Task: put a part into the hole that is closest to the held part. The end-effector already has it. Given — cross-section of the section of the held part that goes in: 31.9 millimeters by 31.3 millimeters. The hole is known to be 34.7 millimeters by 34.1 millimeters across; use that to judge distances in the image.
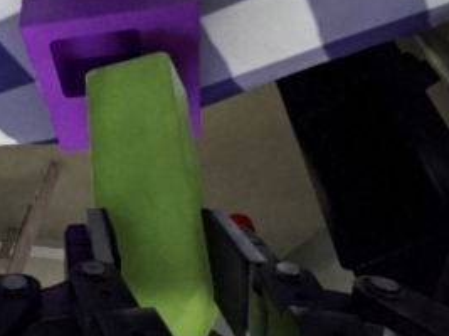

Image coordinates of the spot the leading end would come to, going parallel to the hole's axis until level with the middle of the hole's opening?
(134, 66)
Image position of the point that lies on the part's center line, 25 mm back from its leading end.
(143, 136)
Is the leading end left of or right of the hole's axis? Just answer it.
Right
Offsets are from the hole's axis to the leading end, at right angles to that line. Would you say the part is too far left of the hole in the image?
No
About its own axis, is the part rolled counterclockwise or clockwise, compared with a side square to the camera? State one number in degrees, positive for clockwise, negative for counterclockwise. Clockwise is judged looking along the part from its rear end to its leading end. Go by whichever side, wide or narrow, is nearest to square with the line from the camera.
-14
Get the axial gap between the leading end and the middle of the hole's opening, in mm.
7
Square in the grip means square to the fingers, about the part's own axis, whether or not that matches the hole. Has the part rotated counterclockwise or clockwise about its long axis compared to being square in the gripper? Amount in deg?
26° counterclockwise
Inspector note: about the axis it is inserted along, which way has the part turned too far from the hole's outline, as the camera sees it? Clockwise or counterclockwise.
counterclockwise
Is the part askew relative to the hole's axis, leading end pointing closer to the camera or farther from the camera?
Closer
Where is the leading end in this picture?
(135, 78)
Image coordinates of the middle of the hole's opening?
(99, 65)
